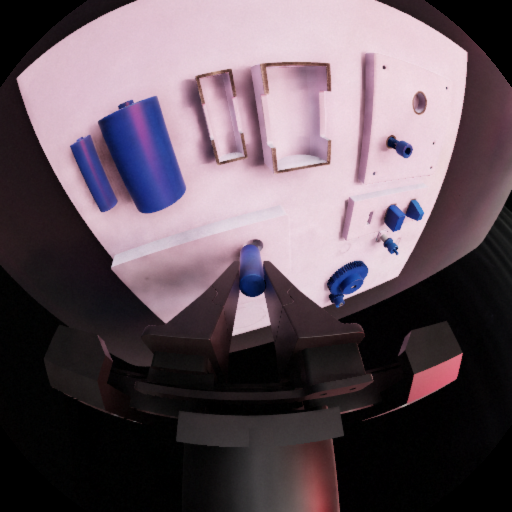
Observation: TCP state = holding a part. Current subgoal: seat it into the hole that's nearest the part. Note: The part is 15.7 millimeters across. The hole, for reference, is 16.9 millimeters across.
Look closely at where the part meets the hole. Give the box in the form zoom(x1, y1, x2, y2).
zoom(190, 230, 290, 330)
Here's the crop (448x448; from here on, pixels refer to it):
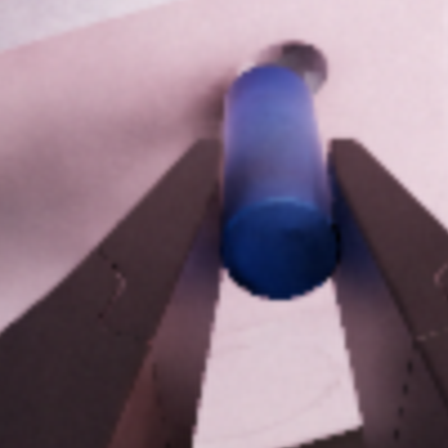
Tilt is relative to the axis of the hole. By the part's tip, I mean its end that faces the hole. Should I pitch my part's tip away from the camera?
No.
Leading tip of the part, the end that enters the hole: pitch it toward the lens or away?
Toward the lens
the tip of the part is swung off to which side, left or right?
right
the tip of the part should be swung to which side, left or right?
left
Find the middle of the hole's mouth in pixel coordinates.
(283, 77)
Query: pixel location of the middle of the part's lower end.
(268, 105)
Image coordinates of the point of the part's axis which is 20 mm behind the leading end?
(272, 154)
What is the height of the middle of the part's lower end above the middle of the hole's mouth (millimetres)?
5.8
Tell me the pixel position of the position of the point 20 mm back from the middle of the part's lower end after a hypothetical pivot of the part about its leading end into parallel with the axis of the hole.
(297, 191)
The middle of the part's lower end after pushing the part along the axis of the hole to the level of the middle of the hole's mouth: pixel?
(261, 82)
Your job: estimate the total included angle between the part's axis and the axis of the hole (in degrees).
26
